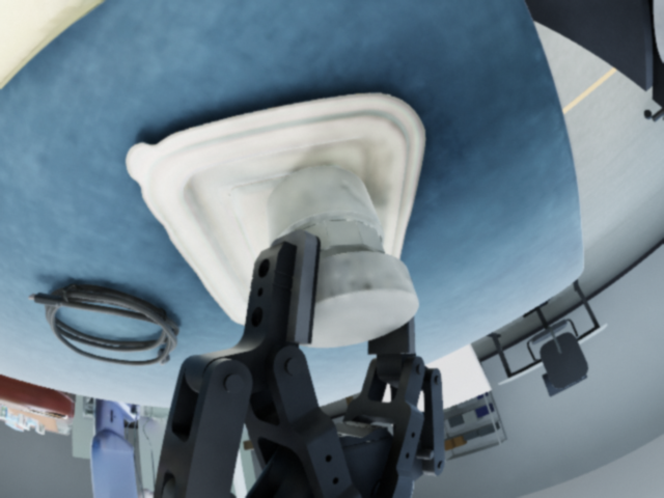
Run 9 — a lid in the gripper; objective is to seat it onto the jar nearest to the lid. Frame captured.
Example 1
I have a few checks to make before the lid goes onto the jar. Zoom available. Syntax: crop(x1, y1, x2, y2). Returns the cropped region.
crop(230, 170, 460, 400)
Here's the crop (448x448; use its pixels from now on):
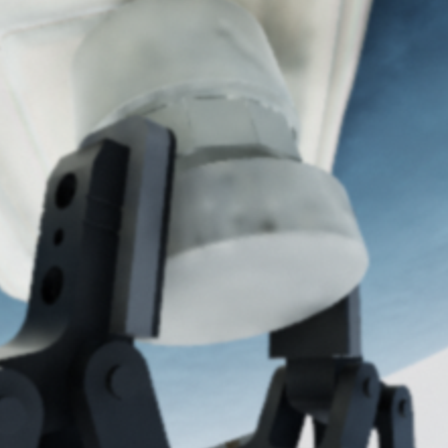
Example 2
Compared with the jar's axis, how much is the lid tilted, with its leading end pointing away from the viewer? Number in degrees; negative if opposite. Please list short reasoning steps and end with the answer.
If it were straight, the lid would be seen about 62° from end-on
It's seen about 63° from end-on
Its tail end leans 63 - 62 = 1° away from the viewer, so its leading end points toward the viewer
Answer: -1
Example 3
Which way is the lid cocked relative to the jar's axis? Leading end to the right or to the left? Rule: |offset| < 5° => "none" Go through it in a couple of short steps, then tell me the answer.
Leading end at (222, 231)
10 mm back along its center line: (232, 274)
If it were straight, that would be at (234, 273)
The difference has a component of 1.7 px to the left
At about 4.96 px/mm, that's 1.7 / 4.96 = 0.3 mm
Its tail end leans asin(0.3 / 10) = 2° that way, so its leading end points to the right
Answer: none
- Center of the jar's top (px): (205, 213)
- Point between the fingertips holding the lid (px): (231, 188)
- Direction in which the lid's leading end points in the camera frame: [-0.18, -0.80, 0.57]
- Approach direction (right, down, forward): [-0.21, -0.79, 0.58]
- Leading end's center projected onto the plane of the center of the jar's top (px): (217, 211)
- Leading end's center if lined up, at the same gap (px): (210, 233)
